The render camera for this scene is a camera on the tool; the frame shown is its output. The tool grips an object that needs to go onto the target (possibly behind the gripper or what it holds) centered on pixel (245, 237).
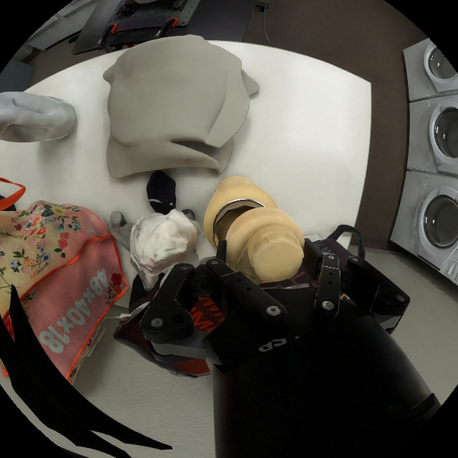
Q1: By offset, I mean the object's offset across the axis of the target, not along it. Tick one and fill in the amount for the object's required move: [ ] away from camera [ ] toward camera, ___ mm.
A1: Toward camera, 6.1 mm
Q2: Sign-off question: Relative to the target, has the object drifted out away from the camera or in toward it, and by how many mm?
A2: Out away from the camera, 6.1 mm
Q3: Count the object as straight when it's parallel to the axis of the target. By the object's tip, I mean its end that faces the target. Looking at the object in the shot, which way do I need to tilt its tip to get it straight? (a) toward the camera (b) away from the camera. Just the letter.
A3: b
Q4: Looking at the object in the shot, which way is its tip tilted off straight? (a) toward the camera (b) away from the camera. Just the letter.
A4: a
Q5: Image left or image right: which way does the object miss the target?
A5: Image right
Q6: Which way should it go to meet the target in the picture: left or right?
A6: Left
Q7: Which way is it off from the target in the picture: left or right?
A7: Right
